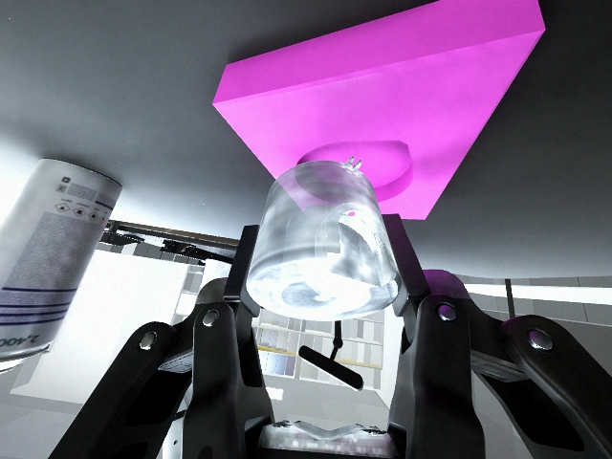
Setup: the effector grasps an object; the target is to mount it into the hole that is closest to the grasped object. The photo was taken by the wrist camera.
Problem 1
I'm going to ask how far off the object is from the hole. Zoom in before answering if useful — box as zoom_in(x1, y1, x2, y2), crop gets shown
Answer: zoom_in(210, 50, 530, 370)
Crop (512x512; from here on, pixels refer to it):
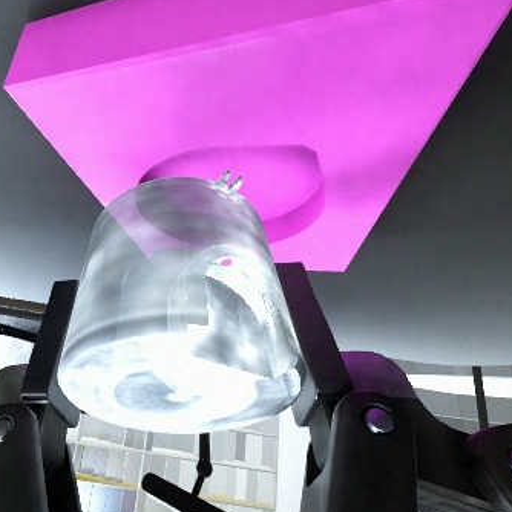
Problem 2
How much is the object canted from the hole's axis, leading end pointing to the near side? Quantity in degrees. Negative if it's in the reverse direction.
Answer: -25
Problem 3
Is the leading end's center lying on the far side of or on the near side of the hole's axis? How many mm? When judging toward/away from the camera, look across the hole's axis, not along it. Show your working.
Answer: Leading end at (179, 250), hole at (228, 207)
Gap along the axis ≈ 15.4 mm
Pushed straight in, it lands at (185, 211)
Its miss has a component of 6.7 px to the far side
Scale that way ≈ 1.53 px/mm
Offset = 6.7 / 1.53 = 4.4 mm
So: Far side, 4.4 mm
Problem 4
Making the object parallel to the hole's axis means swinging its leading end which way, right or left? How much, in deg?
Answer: Right, 8°
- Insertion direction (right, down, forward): [0.15, -0.95, 0.28]
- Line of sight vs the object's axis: 42°
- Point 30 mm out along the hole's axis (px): (220, 293)
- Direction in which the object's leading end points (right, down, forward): [0.03, -0.75, 0.66]
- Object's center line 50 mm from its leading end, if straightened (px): (158, 404)
